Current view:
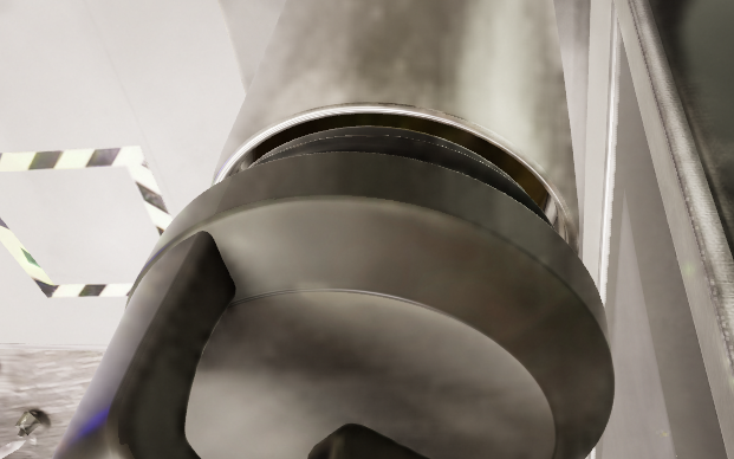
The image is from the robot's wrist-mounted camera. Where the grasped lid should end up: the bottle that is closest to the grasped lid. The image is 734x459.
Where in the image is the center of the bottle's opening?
(386, 259)
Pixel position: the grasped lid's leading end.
(385, 266)
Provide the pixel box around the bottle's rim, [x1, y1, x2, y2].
[213, 114, 567, 360]
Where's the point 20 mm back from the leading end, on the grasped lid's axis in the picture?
(370, 347)
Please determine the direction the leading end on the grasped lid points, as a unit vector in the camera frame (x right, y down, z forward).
[0.12, -0.62, 0.77]
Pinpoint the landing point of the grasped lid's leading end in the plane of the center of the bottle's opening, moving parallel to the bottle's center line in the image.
(389, 239)
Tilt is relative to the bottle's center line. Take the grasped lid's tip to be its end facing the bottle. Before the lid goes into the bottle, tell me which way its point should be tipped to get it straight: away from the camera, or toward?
Toward
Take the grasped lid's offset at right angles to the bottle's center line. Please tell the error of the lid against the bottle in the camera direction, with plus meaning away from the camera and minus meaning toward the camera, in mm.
-5.6 mm
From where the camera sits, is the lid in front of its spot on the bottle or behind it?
in front
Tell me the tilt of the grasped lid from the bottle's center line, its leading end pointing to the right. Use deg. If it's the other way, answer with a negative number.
1
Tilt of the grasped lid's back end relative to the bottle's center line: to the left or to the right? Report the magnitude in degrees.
1° left
